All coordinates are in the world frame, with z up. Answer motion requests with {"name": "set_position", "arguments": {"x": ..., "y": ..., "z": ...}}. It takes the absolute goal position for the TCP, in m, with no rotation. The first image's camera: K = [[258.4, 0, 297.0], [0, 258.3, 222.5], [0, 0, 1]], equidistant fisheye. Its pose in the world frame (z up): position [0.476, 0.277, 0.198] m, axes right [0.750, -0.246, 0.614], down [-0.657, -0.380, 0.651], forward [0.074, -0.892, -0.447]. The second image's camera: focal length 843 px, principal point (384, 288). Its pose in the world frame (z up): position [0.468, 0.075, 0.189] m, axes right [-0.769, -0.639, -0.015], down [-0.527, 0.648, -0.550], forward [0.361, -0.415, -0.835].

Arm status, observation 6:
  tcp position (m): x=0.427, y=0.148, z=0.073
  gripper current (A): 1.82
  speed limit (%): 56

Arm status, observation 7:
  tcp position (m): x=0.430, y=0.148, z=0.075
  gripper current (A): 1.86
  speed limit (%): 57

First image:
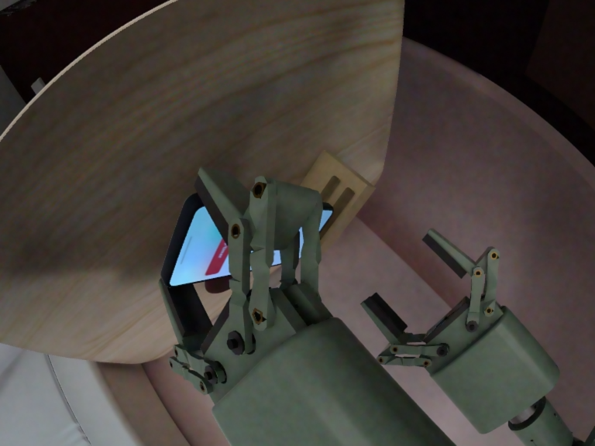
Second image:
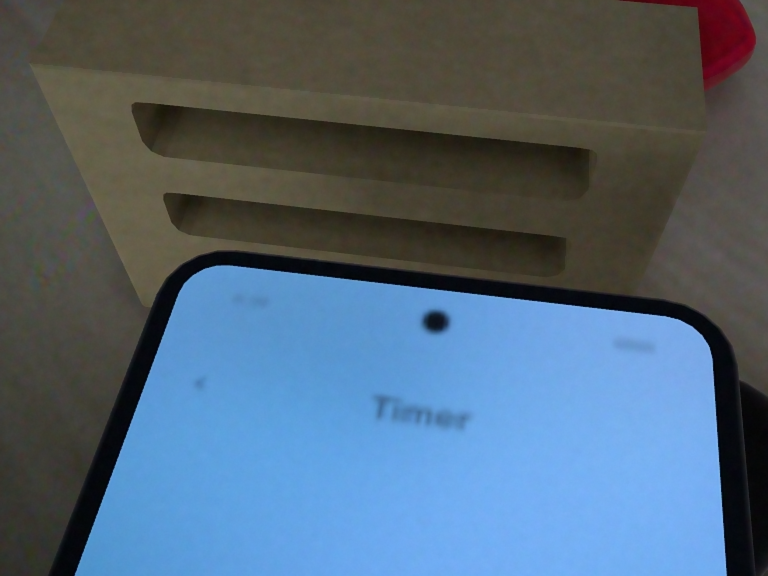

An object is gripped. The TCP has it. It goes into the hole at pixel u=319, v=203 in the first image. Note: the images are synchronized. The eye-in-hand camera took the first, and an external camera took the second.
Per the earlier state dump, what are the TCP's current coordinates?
x=0.430, y=0.148, z=0.075

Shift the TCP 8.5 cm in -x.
{"name": "set_position", "arguments": {"x": 0.345, "y": 0.148, "z": 0.075}}
